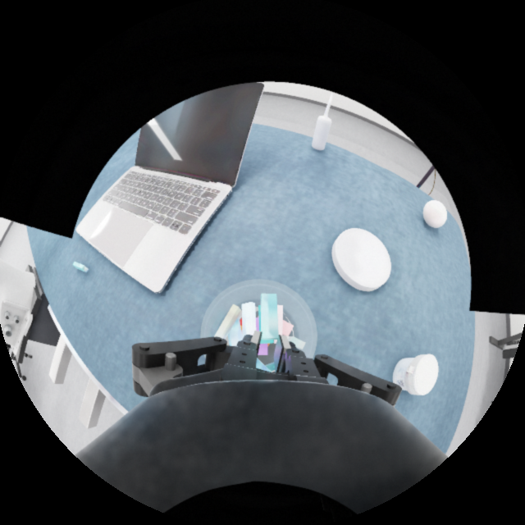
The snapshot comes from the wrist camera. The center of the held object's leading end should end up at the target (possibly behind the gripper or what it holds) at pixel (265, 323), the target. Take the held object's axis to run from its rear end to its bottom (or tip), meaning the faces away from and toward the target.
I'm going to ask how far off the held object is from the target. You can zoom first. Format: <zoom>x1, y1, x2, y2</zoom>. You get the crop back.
<zoom>220, 270, 320, 370</zoom>
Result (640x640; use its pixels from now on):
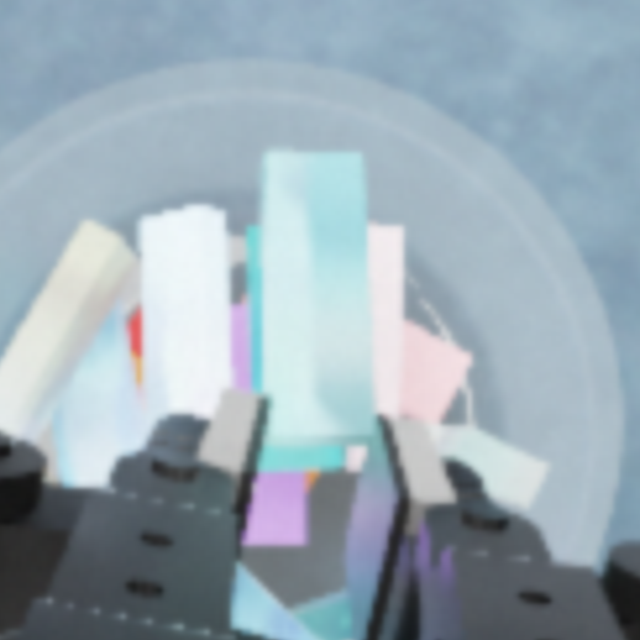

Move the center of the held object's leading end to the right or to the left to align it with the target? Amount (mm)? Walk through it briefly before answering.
Bottom at [312, 304], target at [294, 345]
Gap along the axis ≈ 29.1 mm
Pushed straight on, it lands at [299, 332]
Its miss has a component of 5.7 px to the right
Scale that way ≈ 6.01 px/mm
Offset = 5.7 / 6.01 = 0.9 mm
Answer: Left, 0.9 mm

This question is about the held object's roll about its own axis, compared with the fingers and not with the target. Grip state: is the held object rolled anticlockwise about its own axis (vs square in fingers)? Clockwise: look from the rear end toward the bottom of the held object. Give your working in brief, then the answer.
Across its bottom, its midline runs from [261, 303] to [362, 304]
Square in the fingers, that would run from [262, 294] to [361, 313]
So it's rolled about 11° anticlockwise
Answer: Yes

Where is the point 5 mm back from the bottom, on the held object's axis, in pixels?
[316, 294]

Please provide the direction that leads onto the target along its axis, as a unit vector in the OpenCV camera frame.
[-0.04, 0.45, 0.89]

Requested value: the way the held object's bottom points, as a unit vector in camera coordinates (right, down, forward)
[-0.10, 0.55, 0.83]
